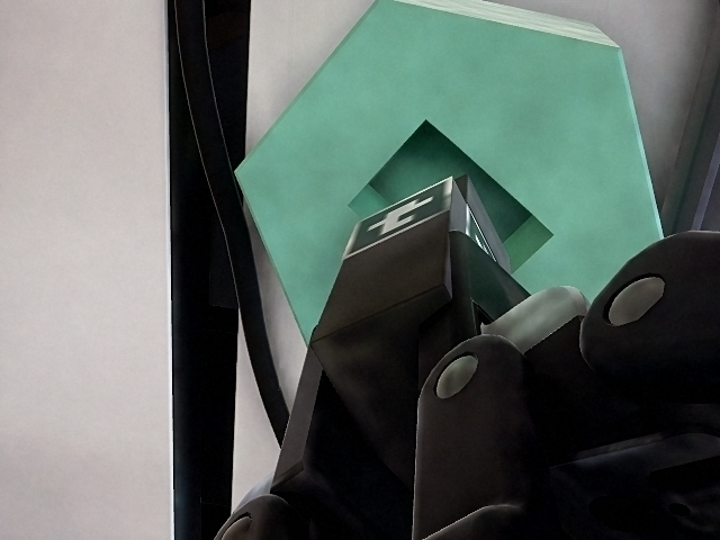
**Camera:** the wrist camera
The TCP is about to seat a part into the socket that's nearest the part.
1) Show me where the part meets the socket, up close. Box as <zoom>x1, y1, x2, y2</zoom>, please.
<zoom>300, 20, 630, 350</zoom>
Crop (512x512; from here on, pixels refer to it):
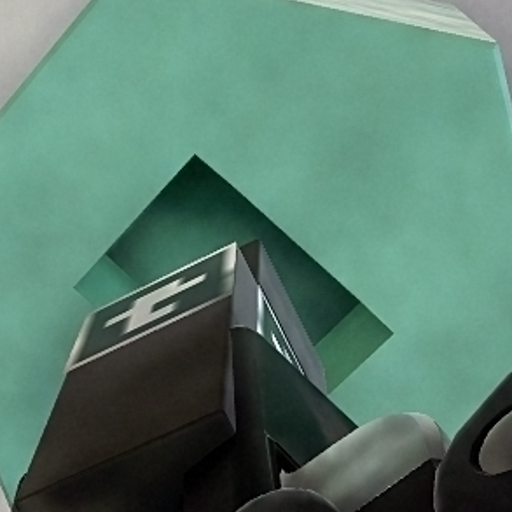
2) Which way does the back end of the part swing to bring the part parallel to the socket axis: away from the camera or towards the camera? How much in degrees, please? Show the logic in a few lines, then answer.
If it were straight, the part would be seen about 21° from end-on
It's seen about 19° from end-on
Its back end leans 21 - 19 = 2° towards the camera, so its leading end points away from the camera
=> 2 degrees away
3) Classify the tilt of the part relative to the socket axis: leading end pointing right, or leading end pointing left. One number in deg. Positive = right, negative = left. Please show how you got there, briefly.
Leading end at (224, 335)
30 mm back along its center line: (216, 427)
If it were straight, that would be at (216, 434)
The difference has a component of 0.7 px left
At about 9.25 px/mm, that's 0.7 / 9.25 = 0.1 mm
Its back end leans asin(0.1 / 30) = 0° that way
=> 0
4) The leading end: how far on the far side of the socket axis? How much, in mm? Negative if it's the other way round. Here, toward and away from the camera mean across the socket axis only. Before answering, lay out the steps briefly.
Leading end at (224, 335), socket at (232, 310)
Gap along the axis ≈ 2.9 mm
Pushed straight in, it lands at (224, 328)
Its miss has a component of 18.2 px away from the camera
Scale that way ≈ 7.11 px/mm
Offset = 18.2 / 7.11 = 2.6 mm
=> 2.6
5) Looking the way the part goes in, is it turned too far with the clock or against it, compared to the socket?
With it
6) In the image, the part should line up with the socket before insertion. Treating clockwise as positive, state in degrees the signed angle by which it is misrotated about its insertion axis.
+21°
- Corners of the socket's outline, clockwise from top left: (195, 152), (396, 333), (265, 454), (71, 288)
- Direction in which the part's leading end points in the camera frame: [0.13, -0.37, 0.92]
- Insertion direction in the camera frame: [0.13, -0.40, 0.91]
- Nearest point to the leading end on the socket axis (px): (231, 318)
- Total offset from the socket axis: 2.7 mm
